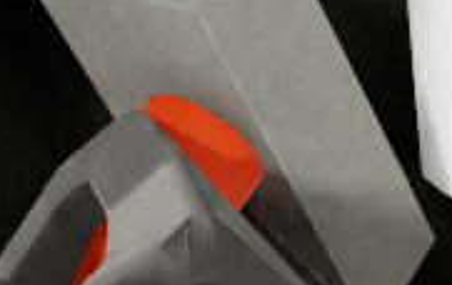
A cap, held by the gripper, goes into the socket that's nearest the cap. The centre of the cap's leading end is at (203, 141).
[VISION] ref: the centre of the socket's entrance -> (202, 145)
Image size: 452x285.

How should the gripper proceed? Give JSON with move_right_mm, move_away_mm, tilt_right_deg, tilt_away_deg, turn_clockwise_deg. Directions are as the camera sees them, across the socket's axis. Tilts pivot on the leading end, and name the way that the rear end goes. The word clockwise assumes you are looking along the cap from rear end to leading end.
{"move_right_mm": 0.1, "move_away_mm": 2.7, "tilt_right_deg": -4, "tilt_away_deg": 0, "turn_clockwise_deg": 0}
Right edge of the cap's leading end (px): (259, 183)
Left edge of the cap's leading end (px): (148, 100)
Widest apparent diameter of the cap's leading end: 138 px
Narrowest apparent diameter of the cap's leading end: 55 px
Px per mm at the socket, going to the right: 7.3
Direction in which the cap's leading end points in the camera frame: [0.52, -0.64, 0.57]
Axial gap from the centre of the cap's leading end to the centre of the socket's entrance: 1 mm
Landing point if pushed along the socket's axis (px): (206, 138)
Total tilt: 4 degrees
